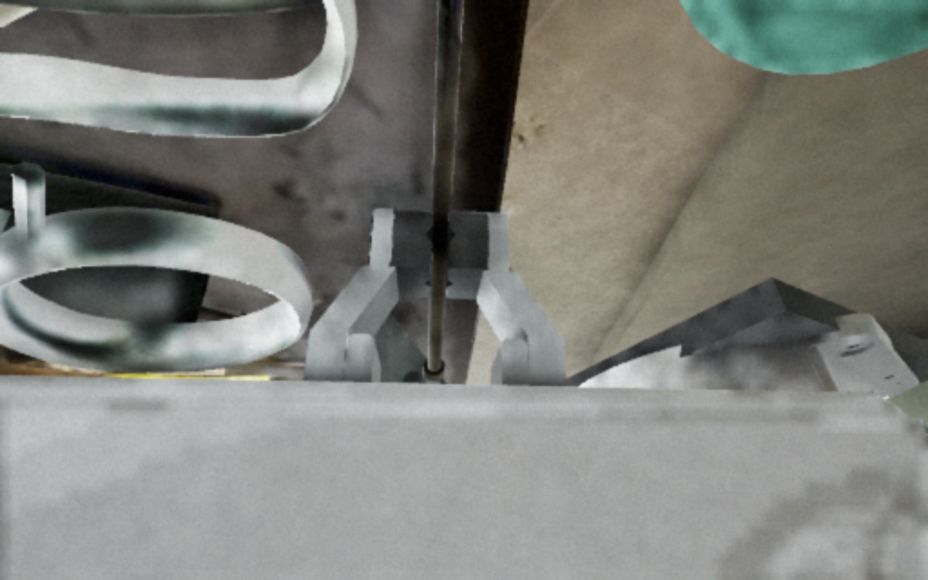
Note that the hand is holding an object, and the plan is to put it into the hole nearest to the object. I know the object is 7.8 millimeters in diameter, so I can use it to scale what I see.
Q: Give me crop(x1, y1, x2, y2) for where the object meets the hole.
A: crop(330, 280, 520, 470)
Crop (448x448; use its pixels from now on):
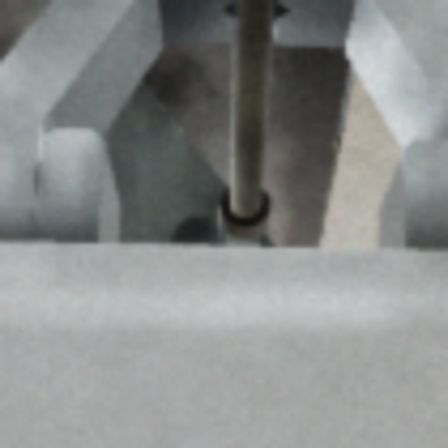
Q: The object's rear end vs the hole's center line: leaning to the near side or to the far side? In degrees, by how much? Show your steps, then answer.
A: Leading end at [244, 218]
50 mm back along its center line: [254, 14]
If it were straight, that would be at [255, 67]
The difference has a component of 56.0 px to the far side
At about 7.16 px/mm, that's 56.0 / 7.16 = 7.8 mm
Its rear end leans asin(7.8 / 50) = 9° that way, so its leading end points to the near side
=> 9° to the far side
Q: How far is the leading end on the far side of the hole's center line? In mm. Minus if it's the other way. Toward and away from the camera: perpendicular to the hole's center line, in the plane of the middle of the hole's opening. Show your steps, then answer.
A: Leading end at [244, 218], hole at [199, 242]
Gap along the axis ≈ 2.1 mm
Pushed straight in, it lands at [244, 222]
Its miss has a component of 20.5 px to the far side
Scale that way ≈ 6.11 px/mm
Offset = 20.5 / 6.11 = 3.4 mm
=> 3.4
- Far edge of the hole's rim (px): [200, 215]
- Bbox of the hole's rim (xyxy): [170, 215, 227, 270]
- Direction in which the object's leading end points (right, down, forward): [-0.07, 0.62, 0.78]
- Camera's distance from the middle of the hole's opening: 19.8 cm
